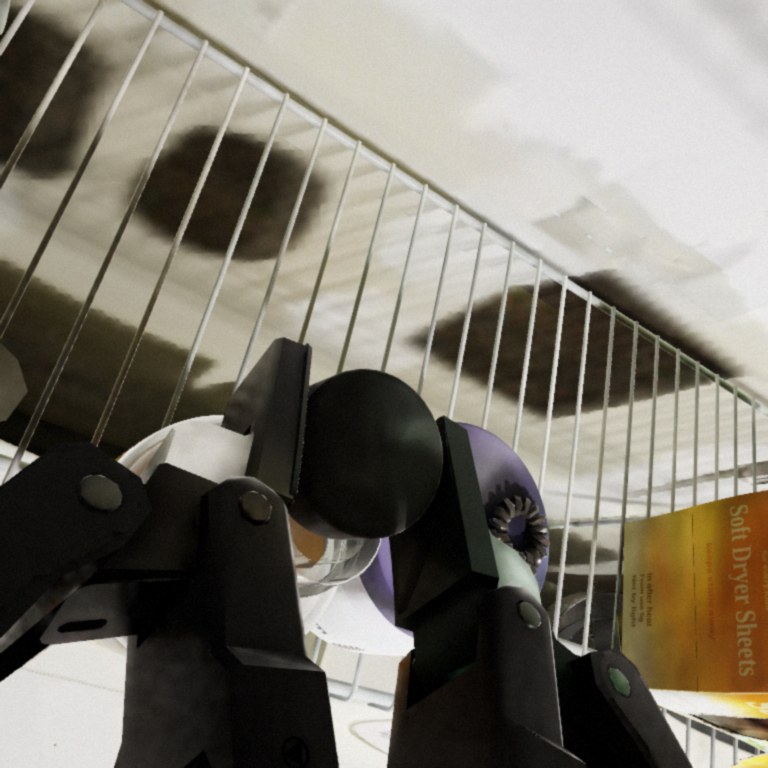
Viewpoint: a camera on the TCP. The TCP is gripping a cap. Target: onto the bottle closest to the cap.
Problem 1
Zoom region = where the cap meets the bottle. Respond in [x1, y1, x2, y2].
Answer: [190, 280, 560, 650]
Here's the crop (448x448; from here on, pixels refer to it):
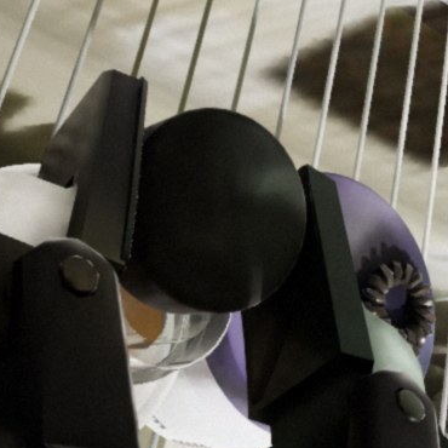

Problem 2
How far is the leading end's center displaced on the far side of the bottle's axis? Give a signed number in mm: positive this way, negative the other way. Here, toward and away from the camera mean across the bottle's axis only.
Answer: -0.9

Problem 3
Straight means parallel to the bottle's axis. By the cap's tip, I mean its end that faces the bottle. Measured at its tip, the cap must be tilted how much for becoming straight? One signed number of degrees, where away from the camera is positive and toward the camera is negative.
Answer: -4°

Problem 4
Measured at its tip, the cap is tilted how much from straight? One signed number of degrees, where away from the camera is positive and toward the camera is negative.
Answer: +4°

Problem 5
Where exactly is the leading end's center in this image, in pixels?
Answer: (184, 215)

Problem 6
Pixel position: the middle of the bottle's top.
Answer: (174, 293)

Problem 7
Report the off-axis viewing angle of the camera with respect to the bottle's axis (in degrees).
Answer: 29°

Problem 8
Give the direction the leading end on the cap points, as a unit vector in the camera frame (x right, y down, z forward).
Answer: [-0.50, 0.19, 0.85]

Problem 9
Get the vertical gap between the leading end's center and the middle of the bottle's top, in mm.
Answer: 9.8 mm

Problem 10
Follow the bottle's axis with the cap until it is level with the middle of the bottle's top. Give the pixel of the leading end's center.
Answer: (155, 224)

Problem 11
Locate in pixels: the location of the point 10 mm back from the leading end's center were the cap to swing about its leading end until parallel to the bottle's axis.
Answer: (218, 205)
